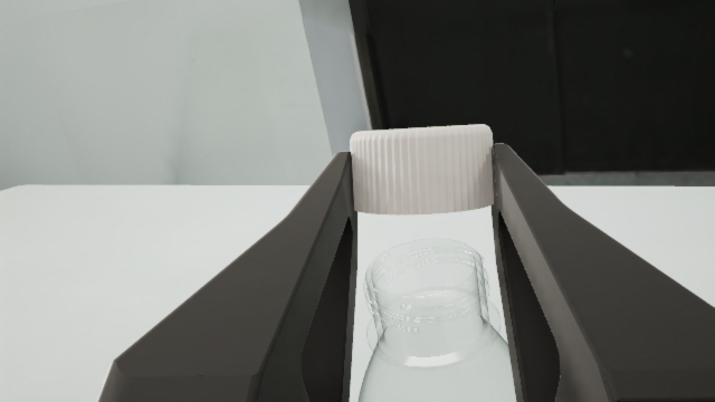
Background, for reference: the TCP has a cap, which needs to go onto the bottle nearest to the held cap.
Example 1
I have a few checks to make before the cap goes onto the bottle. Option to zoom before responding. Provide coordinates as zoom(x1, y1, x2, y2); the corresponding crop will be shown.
zoom(330, 92, 640, 402)
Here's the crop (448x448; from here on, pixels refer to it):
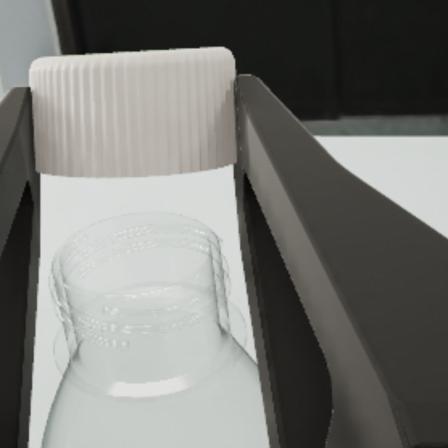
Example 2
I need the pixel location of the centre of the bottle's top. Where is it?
(134, 251)
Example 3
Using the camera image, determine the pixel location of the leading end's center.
(135, 163)
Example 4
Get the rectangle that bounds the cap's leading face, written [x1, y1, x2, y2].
[33, 150, 239, 178]
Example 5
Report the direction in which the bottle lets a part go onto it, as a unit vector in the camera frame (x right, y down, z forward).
[0.18, 0.90, 0.39]
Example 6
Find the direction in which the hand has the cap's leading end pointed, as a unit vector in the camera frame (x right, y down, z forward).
[0.06, 0.99, 0.12]
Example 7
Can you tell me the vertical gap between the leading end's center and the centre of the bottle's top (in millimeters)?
15.6 mm
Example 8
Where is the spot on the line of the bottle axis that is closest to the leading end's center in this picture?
(119, 164)
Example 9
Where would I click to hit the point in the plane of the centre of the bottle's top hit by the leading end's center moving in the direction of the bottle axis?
(149, 250)
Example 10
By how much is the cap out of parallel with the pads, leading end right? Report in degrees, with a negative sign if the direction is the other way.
0
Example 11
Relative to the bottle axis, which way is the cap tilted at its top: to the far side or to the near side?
far side
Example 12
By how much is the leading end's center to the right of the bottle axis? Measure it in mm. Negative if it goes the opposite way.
+2.4
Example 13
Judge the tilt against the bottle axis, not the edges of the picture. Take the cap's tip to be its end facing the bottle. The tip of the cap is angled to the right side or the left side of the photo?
It is angled to the left side.
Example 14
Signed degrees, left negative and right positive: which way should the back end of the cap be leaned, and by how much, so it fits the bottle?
-7°
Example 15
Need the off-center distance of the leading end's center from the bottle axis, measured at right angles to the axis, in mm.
2.5 mm
